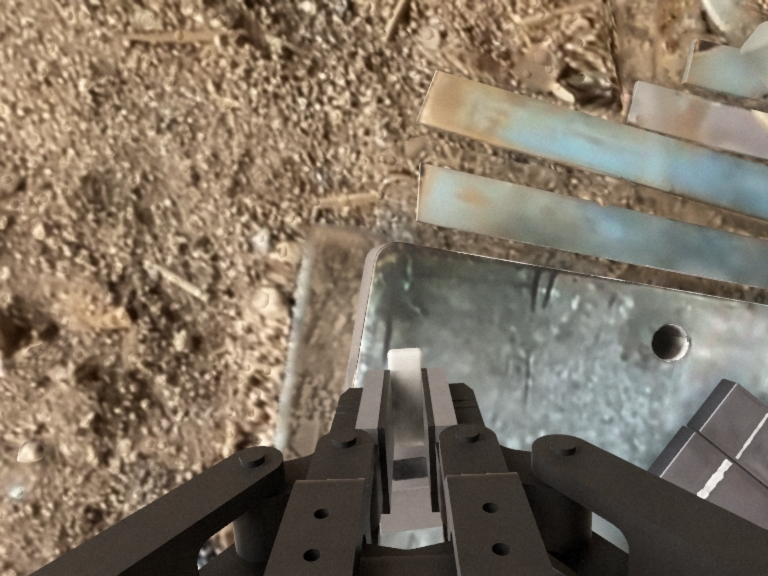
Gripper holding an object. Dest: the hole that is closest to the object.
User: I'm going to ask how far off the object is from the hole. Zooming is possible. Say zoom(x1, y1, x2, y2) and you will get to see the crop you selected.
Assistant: zoom(340, 320, 520, 500)
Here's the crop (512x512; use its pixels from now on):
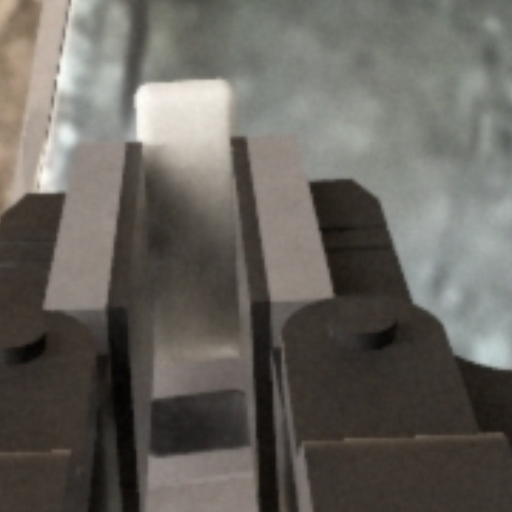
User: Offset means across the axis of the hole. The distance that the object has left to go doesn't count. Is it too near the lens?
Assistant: No
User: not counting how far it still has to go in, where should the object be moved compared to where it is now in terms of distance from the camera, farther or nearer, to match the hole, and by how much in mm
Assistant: nearer, 2.4 mm
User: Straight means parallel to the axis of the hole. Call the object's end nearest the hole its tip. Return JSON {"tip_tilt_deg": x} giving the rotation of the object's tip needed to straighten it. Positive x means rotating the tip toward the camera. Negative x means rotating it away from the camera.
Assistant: {"tip_tilt_deg": -27}
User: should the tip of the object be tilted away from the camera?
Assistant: yes
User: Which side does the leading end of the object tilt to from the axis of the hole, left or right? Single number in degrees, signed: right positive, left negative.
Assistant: 0
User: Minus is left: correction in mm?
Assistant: -0.6 mm
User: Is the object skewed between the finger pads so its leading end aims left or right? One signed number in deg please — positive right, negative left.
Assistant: 0
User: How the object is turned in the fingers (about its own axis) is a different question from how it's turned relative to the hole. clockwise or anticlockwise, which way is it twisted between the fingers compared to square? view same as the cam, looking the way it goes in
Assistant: anticlockwise
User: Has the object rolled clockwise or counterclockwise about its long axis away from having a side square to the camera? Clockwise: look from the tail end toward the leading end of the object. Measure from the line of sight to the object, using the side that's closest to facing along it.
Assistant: counterclockwise
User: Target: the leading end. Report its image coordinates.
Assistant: x=200, y=353
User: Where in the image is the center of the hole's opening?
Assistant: x=197, y=422
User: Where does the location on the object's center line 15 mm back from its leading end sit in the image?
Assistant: x=192, y=210
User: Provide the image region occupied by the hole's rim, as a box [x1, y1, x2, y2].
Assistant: [141, 390, 255, 456]
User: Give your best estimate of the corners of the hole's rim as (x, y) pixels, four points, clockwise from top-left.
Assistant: x=141, y=402, x=244, y=390, x=255, y=443, x=149, y=456
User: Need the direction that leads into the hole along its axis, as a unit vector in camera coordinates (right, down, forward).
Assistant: [0.06, 0.84, 0.54]
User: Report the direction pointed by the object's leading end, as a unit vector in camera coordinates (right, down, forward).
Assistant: [0.06, 0.99, 0.10]
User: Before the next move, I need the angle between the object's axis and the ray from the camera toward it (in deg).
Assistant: 69
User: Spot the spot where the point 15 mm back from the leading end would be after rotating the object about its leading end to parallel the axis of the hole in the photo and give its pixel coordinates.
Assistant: x=194, y=247
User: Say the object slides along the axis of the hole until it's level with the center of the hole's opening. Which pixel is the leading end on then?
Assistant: x=202, y=403
